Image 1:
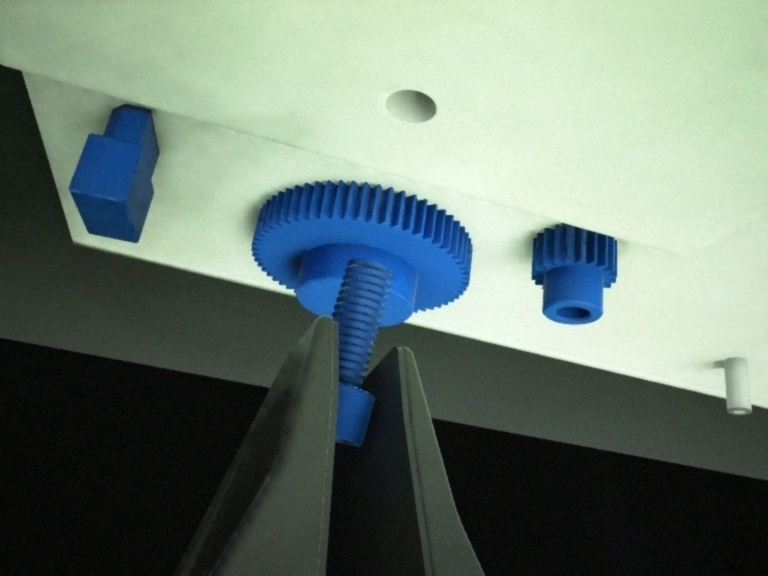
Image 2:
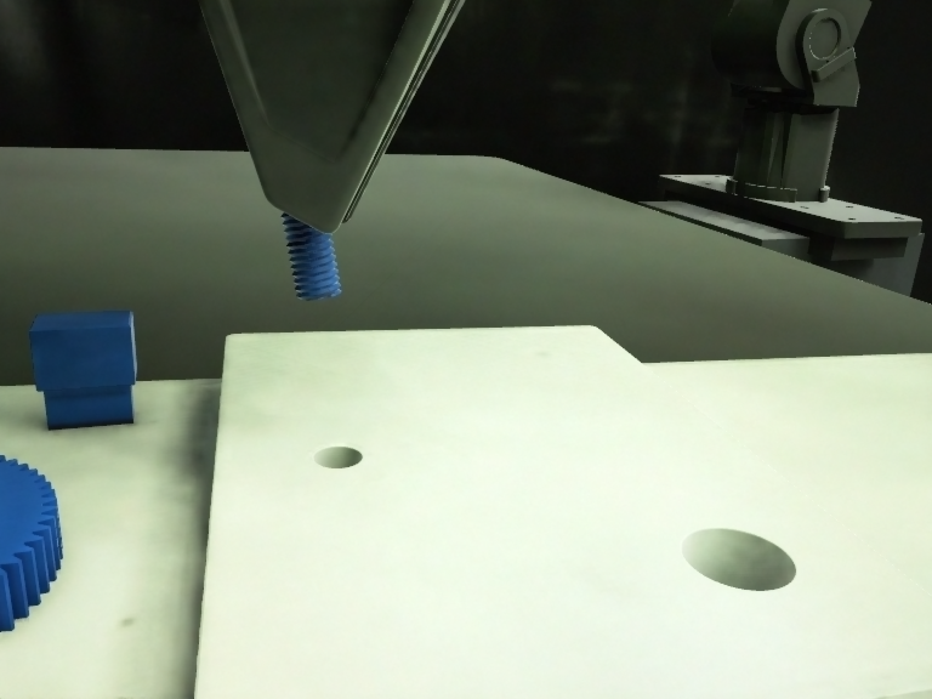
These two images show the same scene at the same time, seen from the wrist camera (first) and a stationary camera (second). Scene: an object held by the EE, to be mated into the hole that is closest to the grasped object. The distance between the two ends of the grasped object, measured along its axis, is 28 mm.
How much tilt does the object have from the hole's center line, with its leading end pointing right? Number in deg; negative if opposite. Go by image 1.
7

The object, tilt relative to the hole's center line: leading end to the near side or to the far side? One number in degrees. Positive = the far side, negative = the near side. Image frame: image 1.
-8

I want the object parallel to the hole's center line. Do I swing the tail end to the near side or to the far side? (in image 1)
Near side

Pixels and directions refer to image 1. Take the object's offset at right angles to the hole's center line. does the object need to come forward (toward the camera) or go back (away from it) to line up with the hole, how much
forward, 2.8 mm

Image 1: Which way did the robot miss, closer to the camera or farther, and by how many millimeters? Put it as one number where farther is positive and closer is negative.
+2.8 mm
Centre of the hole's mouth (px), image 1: x=410, y=107
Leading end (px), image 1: x=371, y=268
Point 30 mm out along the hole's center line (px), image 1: x=387, y=256
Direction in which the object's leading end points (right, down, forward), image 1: [0.26, -0.93, 0.27]
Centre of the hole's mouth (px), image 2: x=337, y=456
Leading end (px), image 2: x=319, y=295
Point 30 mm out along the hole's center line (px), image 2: x=338, y=304
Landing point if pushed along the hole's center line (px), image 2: x=319, y=453
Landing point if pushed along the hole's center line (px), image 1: x=395, y=115

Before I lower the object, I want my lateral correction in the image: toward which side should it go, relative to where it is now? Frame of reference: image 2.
The right.
